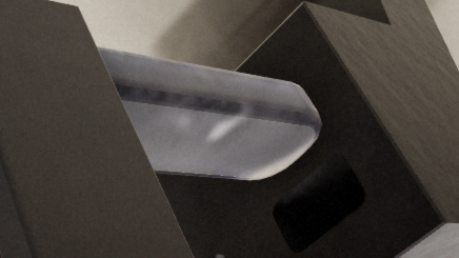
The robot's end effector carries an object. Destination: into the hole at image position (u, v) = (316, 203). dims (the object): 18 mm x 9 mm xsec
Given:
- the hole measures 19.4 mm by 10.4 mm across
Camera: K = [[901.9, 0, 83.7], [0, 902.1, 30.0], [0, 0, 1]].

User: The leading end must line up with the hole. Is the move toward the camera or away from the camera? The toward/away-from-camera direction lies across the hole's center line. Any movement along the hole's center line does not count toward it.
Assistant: away
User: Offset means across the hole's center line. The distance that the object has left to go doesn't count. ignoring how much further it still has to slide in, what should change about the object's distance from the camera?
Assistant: make it farther
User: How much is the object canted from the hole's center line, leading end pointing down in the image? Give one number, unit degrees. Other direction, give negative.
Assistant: 0
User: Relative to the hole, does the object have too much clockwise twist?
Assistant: No.
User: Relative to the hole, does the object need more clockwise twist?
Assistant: Yes.
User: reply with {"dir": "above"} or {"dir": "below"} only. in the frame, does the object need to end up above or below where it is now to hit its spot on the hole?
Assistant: {"dir": "below"}
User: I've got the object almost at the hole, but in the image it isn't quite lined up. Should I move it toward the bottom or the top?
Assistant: bottom
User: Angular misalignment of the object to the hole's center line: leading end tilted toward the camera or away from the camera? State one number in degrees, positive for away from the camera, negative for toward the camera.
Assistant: -1
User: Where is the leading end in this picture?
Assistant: [294, 134]
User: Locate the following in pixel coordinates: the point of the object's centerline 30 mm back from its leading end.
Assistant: [168, 118]
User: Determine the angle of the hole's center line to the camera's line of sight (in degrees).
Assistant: 37 deg
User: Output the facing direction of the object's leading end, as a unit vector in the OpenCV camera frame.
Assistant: [0.78, 0.15, 0.60]
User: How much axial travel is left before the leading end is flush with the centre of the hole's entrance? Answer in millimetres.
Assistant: 10.3 mm
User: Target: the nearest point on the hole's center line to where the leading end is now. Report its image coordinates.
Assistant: [280, 201]
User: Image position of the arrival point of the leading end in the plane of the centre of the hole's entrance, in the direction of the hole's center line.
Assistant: [331, 139]
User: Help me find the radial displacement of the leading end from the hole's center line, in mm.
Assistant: 11.9 mm
